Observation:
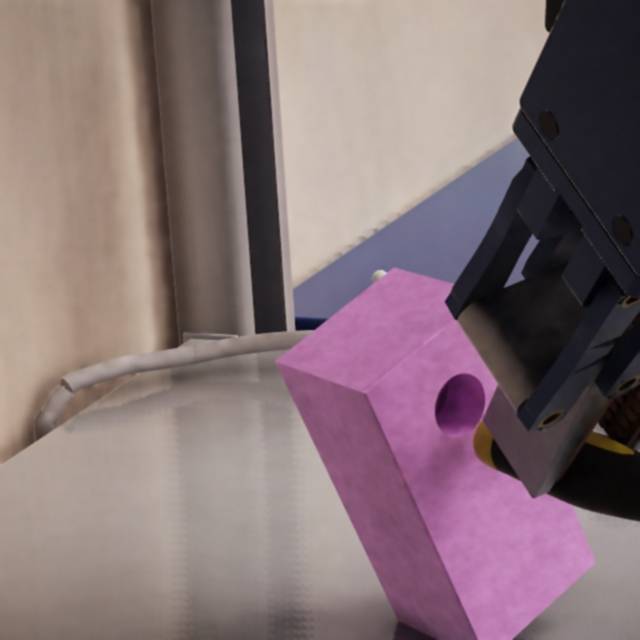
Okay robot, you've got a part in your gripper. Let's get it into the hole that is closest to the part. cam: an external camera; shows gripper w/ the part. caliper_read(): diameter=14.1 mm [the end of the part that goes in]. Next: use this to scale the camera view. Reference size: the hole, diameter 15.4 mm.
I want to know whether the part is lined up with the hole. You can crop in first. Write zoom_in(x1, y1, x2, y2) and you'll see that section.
zoom_in(370, 290, 640, 560)
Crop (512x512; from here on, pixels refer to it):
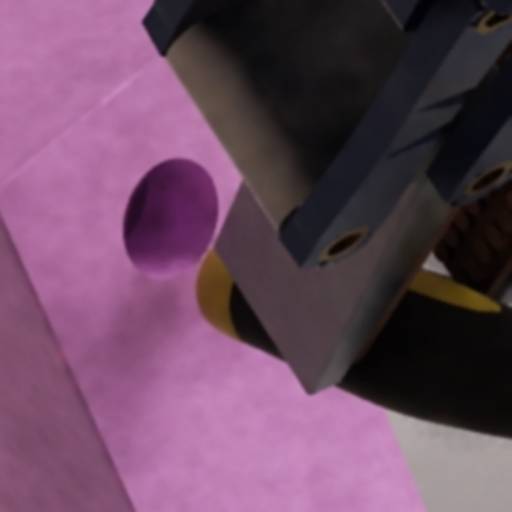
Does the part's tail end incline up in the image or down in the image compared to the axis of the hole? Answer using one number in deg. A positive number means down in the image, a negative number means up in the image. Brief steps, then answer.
Leading end at (221, 277)
30 mm back along its center line: (388, 334)
If it were straight, that would be at (386, 336)
The difference has a component of 2.5 px up in the image
At about 8.47 px/mm, that's 2.5 / 8.47 = 0.3 mm
Its tail end leans asin(0.3 / 30) = 1° that way, so its leading end points down in the image
Answer: -1
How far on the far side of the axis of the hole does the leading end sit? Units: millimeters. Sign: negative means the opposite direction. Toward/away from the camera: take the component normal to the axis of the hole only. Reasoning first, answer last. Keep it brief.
Leading end at (221, 277), hole at (171, 218)
Gap along the axis ≈ 5.9 mm
Pushed straight in, it lands at (191, 266)
Its miss has a component of 34.6 px farther from the camera
Scale that way ≈ 5.91 px/mm
Offset = 34.6 / 5.91 = 5.9 mm
Answer: 5.9
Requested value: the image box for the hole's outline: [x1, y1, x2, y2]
[123, 158, 218, 279]
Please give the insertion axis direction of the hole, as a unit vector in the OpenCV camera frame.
[-0.59, -0.19, 0.78]
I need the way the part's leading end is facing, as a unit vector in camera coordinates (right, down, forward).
[-0.60, -0.18, 0.78]
